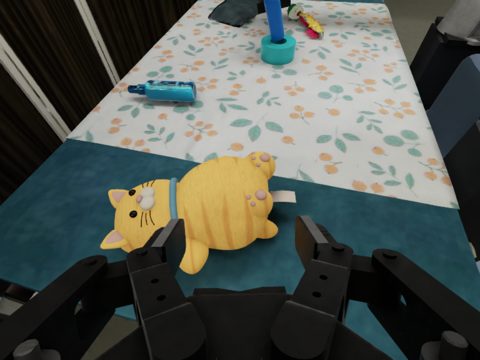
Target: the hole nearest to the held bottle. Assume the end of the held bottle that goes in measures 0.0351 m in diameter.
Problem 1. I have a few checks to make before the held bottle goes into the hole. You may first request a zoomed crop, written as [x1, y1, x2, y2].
[240, 0, 340, 100]
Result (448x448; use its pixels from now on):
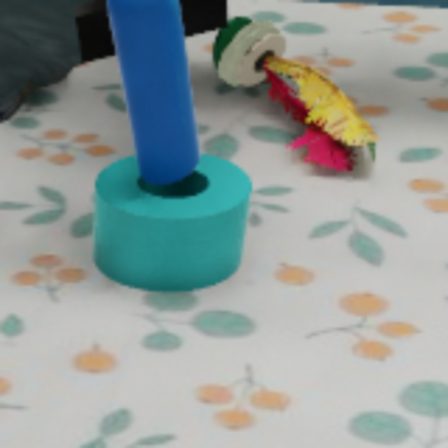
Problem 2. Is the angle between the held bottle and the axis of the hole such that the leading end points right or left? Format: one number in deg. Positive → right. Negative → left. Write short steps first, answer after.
Leading end at (170, 167)
50 mm back along its center line: (155, 76)
If it were straight, that would be at (178, 66)
The difference has a component of 22.5 px left
At about 1.9 px/mm, that's 22.5 / 1.9 = 11.8 mm
Its top leans asin(11.8 / 50) = 14° that way, so its leading end points right
Final answer: 14
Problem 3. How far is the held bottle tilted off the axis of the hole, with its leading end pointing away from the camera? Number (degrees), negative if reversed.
10
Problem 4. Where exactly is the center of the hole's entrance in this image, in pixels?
(173, 182)
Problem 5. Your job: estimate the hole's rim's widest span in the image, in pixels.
72 px
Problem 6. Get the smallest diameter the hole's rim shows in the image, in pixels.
31 px
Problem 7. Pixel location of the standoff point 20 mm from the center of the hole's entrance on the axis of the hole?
(176, 144)
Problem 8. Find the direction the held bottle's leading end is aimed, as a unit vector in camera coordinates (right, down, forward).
[0.28, 0.49, 0.82]
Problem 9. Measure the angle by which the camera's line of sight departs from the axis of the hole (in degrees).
68 deg
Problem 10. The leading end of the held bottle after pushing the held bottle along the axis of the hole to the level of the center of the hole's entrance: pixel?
(169, 180)
